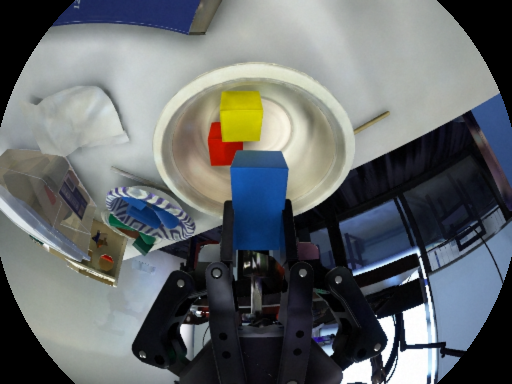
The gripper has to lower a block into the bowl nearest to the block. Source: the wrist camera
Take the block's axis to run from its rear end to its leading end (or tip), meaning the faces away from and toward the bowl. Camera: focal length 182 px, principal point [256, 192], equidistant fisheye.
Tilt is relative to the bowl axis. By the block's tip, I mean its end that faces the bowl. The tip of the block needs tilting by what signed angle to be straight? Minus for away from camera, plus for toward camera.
+22.0°
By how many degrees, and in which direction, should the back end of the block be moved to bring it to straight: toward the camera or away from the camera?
22.0°, away from the camera
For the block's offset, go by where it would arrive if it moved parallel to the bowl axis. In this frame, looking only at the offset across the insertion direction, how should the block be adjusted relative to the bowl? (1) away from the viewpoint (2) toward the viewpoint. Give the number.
2
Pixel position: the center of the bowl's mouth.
[253, 172]
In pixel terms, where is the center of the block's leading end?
[258, 190]
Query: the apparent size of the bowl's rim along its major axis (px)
183
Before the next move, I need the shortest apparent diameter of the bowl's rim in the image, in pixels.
140
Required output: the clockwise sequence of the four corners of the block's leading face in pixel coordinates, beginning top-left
[236, 150], [281, 150], [275, 223], [239, 222]
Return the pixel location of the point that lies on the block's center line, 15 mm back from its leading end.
[258, 202]
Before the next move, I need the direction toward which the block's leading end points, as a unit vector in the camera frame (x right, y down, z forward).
[0.01, -0.50, 0.87]
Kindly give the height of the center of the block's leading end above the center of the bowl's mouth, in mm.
13.7
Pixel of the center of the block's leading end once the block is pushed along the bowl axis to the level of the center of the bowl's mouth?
[257, 176]
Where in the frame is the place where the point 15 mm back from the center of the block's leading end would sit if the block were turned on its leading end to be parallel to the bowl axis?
[258, 208]
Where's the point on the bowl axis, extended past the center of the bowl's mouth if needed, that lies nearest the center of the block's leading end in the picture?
[253, 186]
